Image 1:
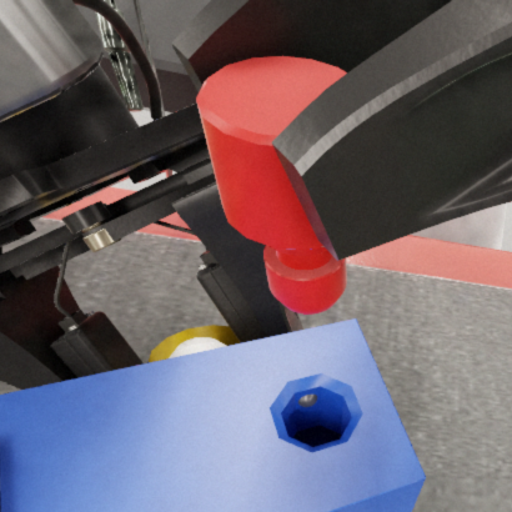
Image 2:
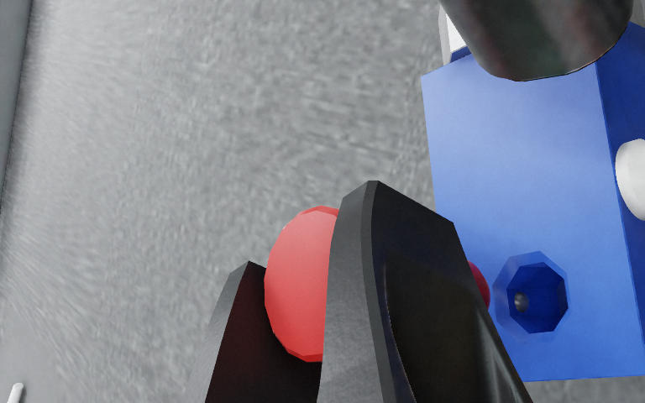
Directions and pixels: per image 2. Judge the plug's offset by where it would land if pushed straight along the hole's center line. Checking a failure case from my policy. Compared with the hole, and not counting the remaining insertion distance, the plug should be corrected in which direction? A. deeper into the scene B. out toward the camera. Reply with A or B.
A
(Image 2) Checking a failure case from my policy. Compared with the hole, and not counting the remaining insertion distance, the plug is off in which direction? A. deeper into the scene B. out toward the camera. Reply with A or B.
B
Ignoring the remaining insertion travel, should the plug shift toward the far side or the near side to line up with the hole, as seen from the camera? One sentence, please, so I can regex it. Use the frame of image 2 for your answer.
It should shift toward the far side.
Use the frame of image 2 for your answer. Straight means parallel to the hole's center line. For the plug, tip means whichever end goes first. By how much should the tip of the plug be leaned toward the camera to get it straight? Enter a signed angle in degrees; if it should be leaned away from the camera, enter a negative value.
4°
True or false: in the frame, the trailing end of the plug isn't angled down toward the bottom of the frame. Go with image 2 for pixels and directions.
True
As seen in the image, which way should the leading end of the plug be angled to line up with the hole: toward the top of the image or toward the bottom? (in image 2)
top
